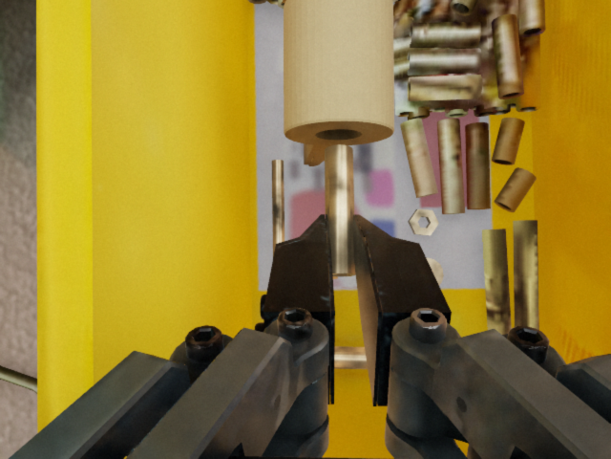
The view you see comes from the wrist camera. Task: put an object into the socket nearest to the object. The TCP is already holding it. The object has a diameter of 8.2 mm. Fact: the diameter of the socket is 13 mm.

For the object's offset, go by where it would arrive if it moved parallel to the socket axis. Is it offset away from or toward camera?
Away
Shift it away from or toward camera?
Toward
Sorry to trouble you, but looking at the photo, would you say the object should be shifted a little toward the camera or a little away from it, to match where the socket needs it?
toward
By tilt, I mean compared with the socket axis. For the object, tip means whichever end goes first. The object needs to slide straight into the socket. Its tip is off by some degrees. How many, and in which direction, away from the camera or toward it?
11 degrees, away from the camera.
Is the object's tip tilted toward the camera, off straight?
No.
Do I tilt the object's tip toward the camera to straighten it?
Yes.
